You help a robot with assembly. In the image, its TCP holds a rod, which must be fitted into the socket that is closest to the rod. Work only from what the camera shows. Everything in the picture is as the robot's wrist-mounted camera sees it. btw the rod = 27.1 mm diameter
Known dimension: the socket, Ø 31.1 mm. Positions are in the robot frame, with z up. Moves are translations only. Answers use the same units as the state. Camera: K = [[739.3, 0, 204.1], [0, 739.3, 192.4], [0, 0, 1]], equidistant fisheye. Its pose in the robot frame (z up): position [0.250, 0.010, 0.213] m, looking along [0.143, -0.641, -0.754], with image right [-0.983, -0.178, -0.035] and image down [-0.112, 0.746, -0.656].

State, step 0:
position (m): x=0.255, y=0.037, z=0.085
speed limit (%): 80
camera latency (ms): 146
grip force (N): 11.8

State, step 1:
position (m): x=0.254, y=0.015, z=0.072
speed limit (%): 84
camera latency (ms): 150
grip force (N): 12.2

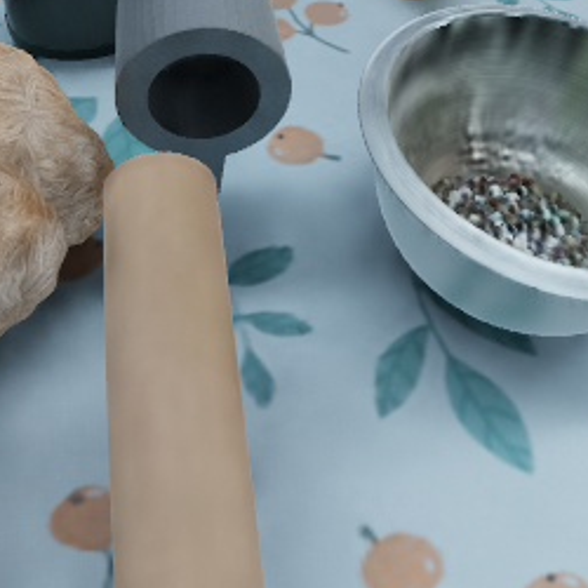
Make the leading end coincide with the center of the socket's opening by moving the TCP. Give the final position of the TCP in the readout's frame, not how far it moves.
x=0.250, y=-0.020, z=0.070

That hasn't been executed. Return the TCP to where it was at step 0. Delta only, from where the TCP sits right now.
x=0.001, y=0.022, z=0.013

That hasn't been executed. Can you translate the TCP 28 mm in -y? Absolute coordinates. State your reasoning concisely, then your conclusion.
Now at x=0.254, y=0.015, z=0.072
Move by x=0.000, y=-0.028, z=0.000
x: 0.254 + 0.000 = 0.254
y: 0.015 - 0.028 = -0.013
z: 0.072 + 0.000 = 0.072
Answer: x=0.254, y=-0.013, z=0.072

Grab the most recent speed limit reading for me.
84%
